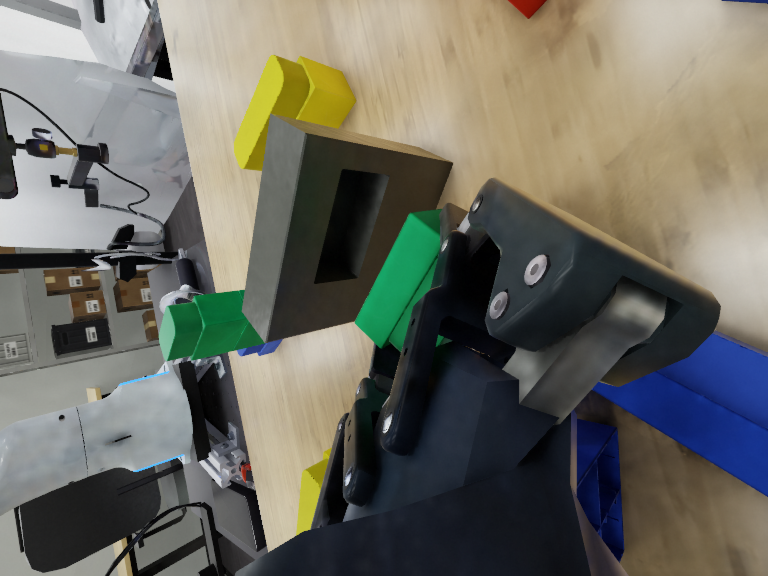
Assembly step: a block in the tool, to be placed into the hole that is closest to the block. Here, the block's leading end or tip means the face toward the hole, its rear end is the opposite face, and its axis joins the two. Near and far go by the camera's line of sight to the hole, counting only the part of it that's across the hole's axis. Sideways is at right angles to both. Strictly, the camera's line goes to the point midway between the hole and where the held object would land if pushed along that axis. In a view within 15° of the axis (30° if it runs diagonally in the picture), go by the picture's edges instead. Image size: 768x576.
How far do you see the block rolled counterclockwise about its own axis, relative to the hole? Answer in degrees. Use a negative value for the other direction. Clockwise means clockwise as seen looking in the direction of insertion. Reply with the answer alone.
0
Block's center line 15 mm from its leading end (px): x=422, y=287

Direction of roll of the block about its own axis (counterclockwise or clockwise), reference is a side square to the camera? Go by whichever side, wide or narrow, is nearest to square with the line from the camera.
Counterclockwise
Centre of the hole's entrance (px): x=351, y=230
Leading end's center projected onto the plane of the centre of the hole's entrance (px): x=350, y=230
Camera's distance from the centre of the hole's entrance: 19.7 cm
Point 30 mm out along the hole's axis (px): x=386, y=257

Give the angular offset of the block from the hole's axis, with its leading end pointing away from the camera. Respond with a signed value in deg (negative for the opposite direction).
-13

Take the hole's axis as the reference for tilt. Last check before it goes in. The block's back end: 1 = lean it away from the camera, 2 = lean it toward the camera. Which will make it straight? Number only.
2
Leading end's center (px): x=398, y=267

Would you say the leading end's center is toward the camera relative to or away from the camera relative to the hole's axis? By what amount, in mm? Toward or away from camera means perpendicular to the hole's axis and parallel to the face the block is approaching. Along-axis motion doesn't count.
Toward, 0.6 mm

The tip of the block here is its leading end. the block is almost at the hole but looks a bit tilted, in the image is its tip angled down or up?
its tip is angled up.

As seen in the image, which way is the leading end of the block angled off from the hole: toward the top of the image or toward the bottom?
top
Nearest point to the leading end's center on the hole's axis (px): x=399, y=267
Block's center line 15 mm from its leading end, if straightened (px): x=420, y=283
